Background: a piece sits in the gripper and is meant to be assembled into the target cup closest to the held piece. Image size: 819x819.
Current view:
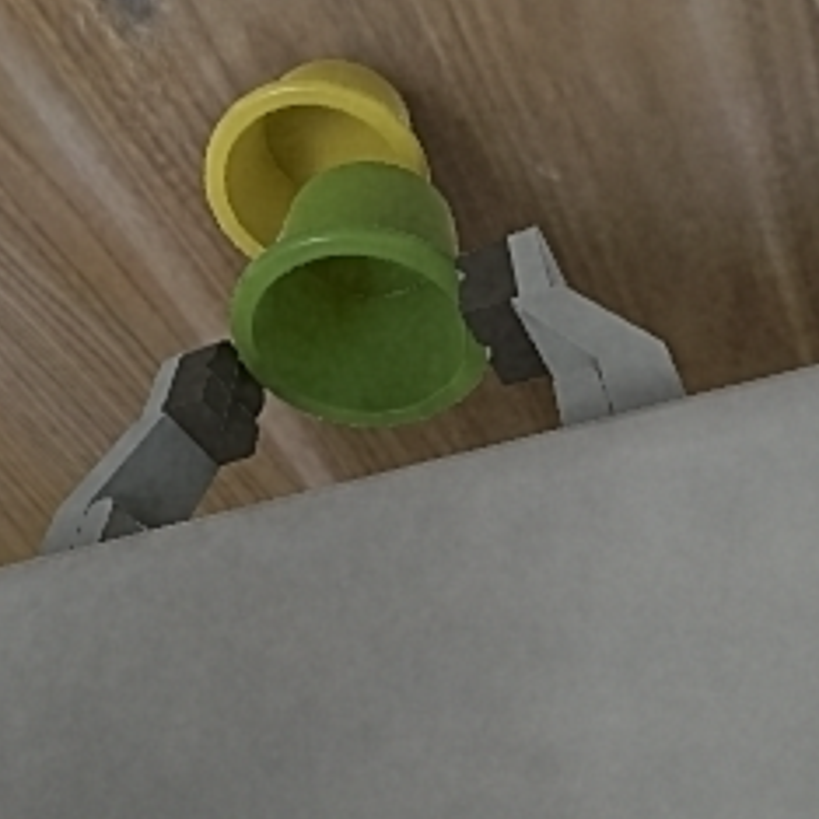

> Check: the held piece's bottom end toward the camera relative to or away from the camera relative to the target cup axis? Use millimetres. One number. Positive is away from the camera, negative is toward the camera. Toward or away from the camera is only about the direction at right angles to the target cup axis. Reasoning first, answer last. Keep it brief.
Leading end at (370, 232), target cup at (313, 191)
Gap along the axis ≈ 4.1 mm
Pushed straight in, it lands at (371, 223)
Its miss has a component of 14.4 px away from the camera
Scale that way ≈ 3.55 px/mm
Offset = 14.4 / 3.55 = 4.1 mm
So: 4.1
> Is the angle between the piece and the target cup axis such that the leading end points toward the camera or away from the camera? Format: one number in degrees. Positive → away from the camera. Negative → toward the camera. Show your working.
Leading end at (370, 232)
30 mm back along its center line: (360, 318)
If it were straight, that would be at (354, 311)
The difference has a component of 5.4 px away from the camera
At about 3.91 px/mm, that's 5.4 / 3.91 = 1.4 mm
Its tail end leans asin(1.4 / 30) = 3° that way, so its leading end points toward the camera
So: -3
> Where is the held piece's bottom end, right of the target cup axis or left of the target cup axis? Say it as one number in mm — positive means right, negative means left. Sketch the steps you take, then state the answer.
Leading end at (370, 232), target cup at (313, 191)
Gap along the axis ≈ 4.1 mm
Pushed straight in, it lands at (371, 223)
Its miss has a component of 65.0 px right
Scale that way ≈ 4.16 px/mm
Offset = 65.0 / 4.16 = 15.6 mm
So: 15.6
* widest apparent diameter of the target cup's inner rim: 185 px
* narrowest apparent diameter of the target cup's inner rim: 159 px
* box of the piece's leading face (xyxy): [288, 160, 454, 295]
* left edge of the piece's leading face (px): (289, 212)
